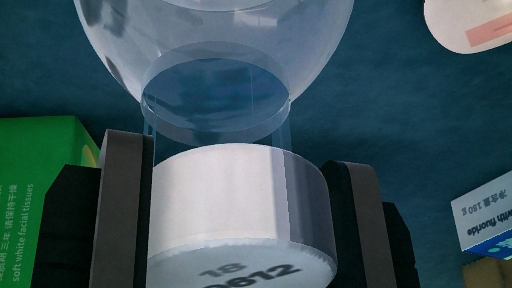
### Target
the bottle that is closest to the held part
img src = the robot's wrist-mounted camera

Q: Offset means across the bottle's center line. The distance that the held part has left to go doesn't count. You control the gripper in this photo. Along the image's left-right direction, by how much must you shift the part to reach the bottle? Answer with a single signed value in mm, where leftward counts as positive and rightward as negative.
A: +2.7 mm

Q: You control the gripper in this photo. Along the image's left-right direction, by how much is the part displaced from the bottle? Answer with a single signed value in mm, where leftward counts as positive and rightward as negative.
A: -2.7 mm

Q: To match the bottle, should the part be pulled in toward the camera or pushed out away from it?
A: Pulled in
